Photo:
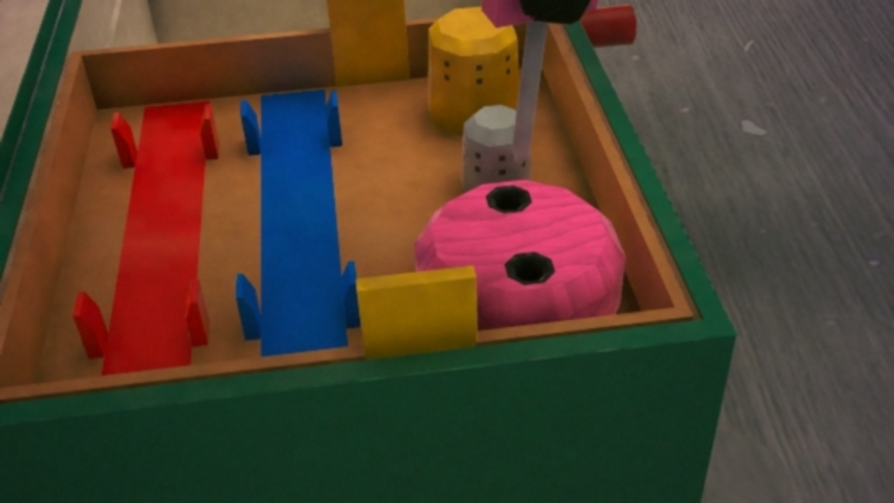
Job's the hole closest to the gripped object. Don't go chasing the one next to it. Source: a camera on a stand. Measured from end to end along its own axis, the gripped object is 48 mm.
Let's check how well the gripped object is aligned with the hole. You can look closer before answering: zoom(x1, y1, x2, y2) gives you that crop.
zoom(420, 30, 670, 280)
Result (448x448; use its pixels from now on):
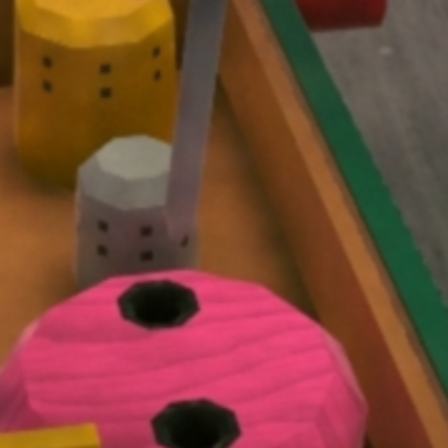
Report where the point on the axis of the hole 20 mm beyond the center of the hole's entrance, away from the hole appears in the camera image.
(159, 170)
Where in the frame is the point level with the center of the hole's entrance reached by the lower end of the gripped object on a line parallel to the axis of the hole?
(175, 300)
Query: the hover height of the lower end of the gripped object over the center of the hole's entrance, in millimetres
9.5
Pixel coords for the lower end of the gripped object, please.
(176, 238)
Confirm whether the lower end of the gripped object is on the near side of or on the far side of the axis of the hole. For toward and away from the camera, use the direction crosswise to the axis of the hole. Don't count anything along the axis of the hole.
Far side
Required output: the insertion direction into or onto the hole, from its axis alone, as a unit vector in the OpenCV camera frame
[0.03, 0.76, 0.65]
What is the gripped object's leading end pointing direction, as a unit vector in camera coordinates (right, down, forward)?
[-0.05, 0.72, 0.69]
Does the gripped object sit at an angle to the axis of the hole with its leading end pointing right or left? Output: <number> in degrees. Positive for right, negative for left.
-5
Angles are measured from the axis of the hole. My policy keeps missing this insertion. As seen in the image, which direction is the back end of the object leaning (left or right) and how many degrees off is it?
Right, 5 degrees
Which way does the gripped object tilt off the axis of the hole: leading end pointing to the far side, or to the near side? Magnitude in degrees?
3° to the far side
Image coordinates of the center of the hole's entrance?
(158, 304)
